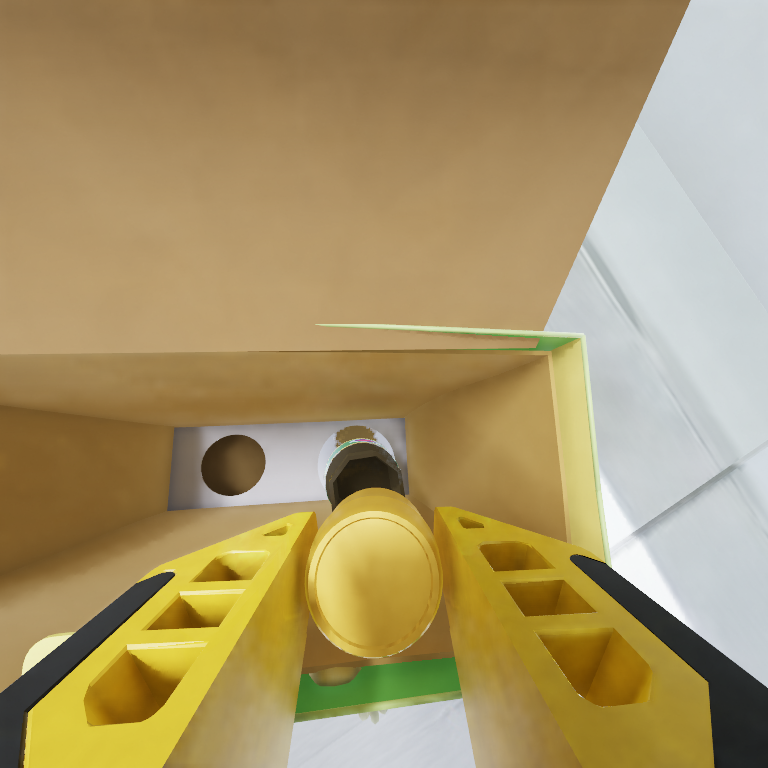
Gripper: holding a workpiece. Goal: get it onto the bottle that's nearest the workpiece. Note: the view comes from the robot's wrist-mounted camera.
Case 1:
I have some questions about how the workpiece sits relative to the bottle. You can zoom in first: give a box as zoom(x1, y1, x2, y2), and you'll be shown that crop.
zoom(240, 380, 570, 710)
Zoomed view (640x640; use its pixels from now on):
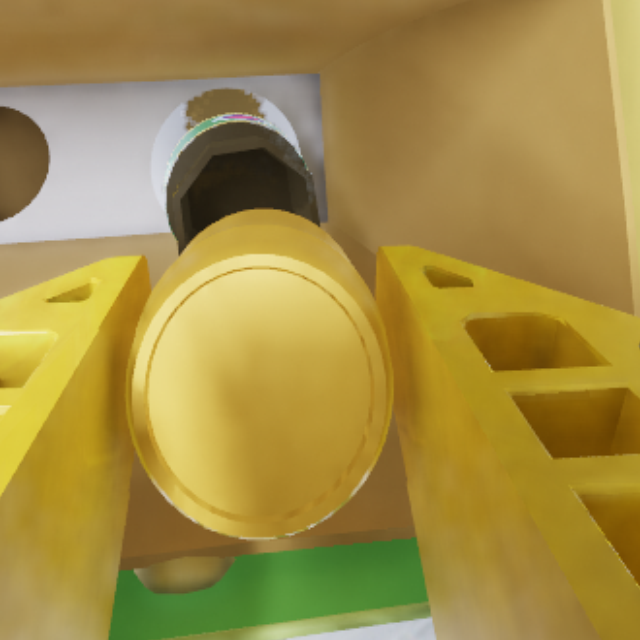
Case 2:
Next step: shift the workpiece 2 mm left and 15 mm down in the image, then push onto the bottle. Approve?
Not yet. That move goes the wrong way. Tilt the workpiece's tail end 6° right and 2° down in the image, pivoting on its leading end. Shift the workpiece 2 mm left and 15 mm up in the image. Then slide it straight on.
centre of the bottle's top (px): x=247, y=215
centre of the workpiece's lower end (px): x=263, y=311
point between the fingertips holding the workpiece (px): x=259, y=278
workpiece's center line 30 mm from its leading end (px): x=260, y=377
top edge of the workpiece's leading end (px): x=263, y=207
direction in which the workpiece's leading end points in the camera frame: [-0.01, 0.22, 0.98]
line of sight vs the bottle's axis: 9°
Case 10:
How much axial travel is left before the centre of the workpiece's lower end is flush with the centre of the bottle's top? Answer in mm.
Unclear when looking along the axis: about 0 to 12 mm. A side view would help.
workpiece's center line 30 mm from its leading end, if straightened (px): x=283, y=386
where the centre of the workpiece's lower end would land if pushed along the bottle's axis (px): x=260, y=301
